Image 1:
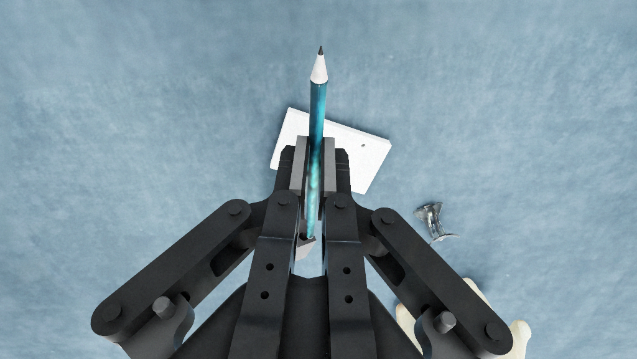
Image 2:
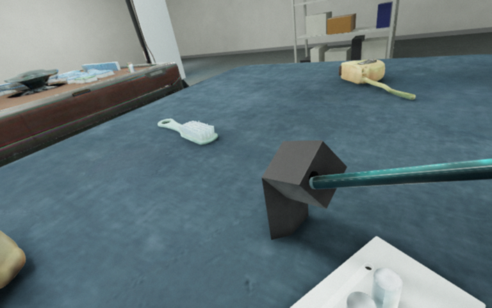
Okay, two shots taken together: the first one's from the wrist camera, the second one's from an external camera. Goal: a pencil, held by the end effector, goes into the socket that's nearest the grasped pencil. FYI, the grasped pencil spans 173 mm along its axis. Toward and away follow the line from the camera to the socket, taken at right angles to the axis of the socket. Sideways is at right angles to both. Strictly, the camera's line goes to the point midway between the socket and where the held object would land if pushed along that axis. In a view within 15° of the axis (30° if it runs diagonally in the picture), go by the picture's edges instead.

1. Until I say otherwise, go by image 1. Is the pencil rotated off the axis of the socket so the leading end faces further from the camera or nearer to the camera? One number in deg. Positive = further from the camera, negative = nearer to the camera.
11
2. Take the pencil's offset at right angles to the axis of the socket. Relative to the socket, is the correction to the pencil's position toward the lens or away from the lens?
Toward the lens
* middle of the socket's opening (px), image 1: (303, 236)
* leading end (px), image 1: (309, 235)
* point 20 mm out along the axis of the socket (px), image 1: (310, 225)
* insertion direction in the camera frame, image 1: [-0.29, 0.59, 0.76]
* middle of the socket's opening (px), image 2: (314, 177)
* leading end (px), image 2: (311, 183)
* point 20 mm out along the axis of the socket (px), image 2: (343, 182)
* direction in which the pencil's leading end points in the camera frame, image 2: [-0.65, 0.15, 0.75]
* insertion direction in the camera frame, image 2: [-0.50, -0.03, 0.86]
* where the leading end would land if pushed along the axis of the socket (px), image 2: (308, 182)
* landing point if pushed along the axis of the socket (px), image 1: (309, 236)
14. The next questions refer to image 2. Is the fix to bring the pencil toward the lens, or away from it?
Away from the lens, 3.5 mm.
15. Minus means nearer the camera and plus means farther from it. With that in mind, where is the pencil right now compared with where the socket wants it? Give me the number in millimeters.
-3.5 mm
